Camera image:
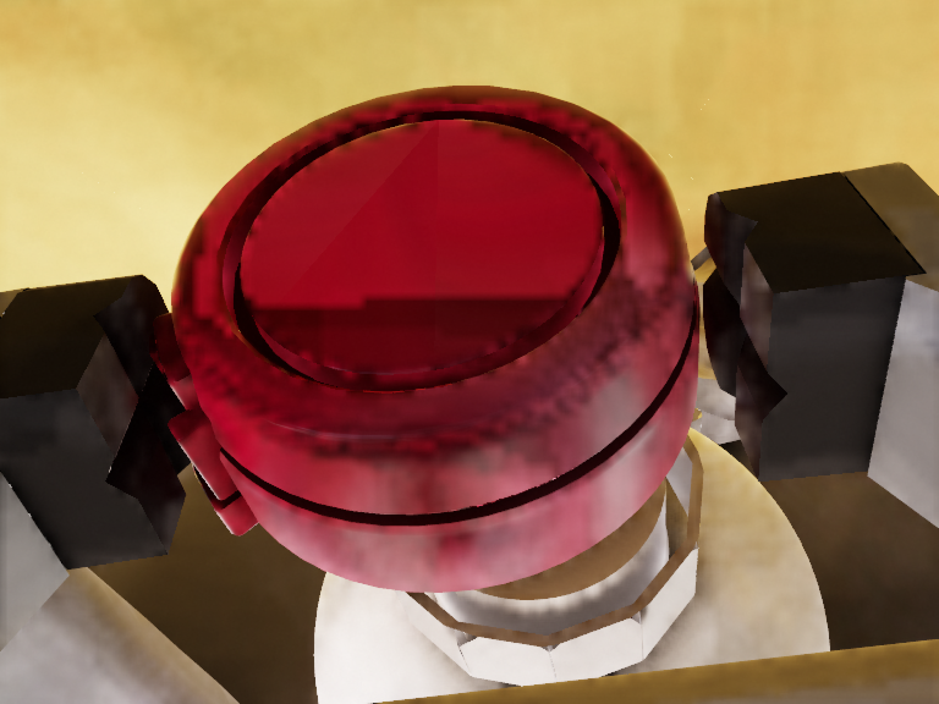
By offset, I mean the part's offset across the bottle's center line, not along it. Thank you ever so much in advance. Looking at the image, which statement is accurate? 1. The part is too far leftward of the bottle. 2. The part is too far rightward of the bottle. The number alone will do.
1
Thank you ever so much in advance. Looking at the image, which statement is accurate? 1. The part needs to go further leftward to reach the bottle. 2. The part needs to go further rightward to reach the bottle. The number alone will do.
2
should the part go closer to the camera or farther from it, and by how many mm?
farther from the camera, 3.8 mm
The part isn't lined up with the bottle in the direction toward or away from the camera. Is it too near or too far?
Too near
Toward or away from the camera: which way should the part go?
Away from the camera
